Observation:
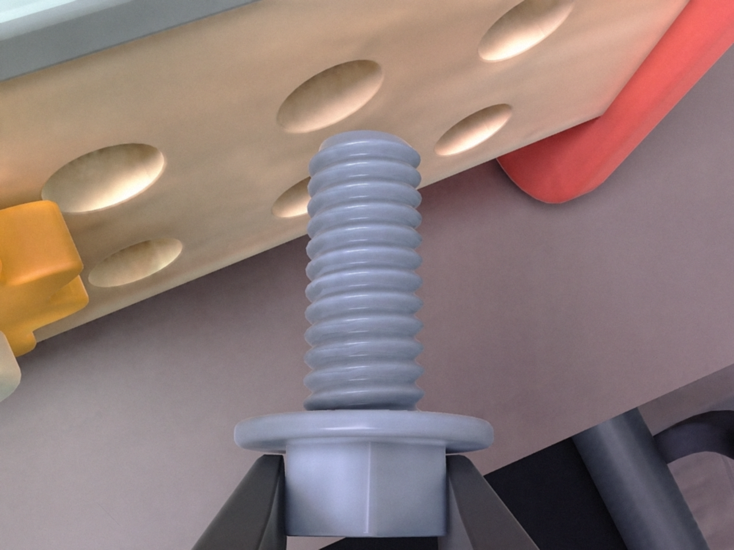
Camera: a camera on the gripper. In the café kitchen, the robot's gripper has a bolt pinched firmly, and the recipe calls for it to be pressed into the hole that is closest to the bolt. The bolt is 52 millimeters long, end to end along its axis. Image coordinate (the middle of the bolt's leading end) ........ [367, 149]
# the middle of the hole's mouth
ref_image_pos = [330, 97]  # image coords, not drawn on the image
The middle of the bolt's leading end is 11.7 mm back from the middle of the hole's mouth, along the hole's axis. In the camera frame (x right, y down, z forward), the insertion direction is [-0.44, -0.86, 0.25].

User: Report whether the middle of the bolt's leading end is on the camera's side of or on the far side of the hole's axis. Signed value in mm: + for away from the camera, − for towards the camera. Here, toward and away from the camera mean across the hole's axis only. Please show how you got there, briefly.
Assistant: Leading end at [367, 149], hole at [330, 97]
Gap along the axis ≈ 11.7 mm
Pushed straight in, it lands at [332, 82]
Its miss has a component of 12.3 px towards the camera
Scale that way ≈ 3.09 px/mm
Offset = 12.3 / 3.09 = 4.0 mm
Final answer: -4.0

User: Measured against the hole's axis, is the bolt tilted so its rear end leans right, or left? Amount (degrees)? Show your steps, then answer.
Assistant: Leading end at [367, 149]
50 mm back along its center line: [367, 516]
If it were straight, that would be at [540, 475]
The difference has a component of 170.6 px left
At about 7.91 px/mm, that's 170.6 / 7.91 = 21.6 mm
Its rear end leans asin(21.6 / 50) = 26° that way, so its leading end points right
Final answer: left, 26 deg

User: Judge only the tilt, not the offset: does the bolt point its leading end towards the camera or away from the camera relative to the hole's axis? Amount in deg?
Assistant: away, 6 deg

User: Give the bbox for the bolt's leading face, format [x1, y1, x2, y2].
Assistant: [316, 126, 418, 169]

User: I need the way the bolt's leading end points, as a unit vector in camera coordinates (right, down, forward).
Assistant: [0.00, -0.96, 0.28]
